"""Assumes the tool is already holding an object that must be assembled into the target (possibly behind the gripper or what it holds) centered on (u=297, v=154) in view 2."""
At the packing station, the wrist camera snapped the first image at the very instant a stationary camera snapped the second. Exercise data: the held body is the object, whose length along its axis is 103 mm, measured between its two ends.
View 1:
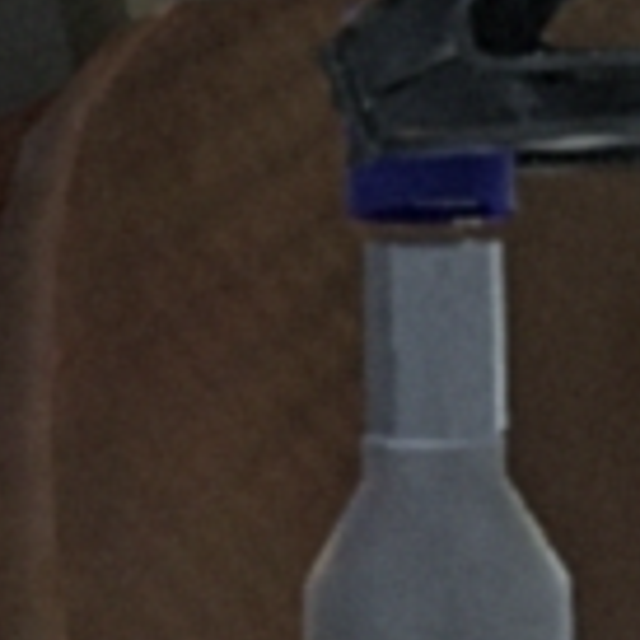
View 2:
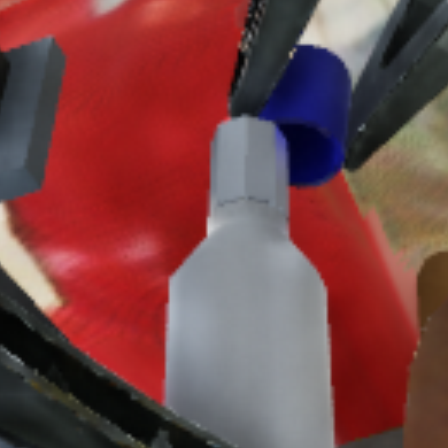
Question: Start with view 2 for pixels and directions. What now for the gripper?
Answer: Tilt the object's tail end 8.6 deg to the left and 3.8 deg toward the viewer, pivoting on its leading end. Move the object 9.1 mm to the right and 4.1 mm away from the viewer. Then guide it straight in.
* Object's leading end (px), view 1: [432, 242]
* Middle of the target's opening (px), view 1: [430, 213]
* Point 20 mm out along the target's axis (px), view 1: [435, 409]
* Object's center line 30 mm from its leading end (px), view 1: [440, 553]
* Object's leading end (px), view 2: [249, 142]
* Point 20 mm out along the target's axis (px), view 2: [285, 231]
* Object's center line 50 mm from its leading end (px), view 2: [250, 383]
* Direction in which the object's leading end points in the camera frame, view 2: [-0.08, -0.88, 0.47]
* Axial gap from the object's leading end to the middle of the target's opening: 4.1 mm
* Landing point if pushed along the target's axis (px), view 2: [252, 127]
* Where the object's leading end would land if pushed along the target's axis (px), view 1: [431, 201]
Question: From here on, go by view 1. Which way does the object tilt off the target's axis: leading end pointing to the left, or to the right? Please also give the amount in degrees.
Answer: 0.0 deg
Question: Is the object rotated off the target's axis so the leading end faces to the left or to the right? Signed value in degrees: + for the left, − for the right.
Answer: 0.0
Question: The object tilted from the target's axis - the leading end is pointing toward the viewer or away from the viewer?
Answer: Toward
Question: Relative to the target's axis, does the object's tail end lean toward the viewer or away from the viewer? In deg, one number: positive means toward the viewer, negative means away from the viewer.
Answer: -9.3
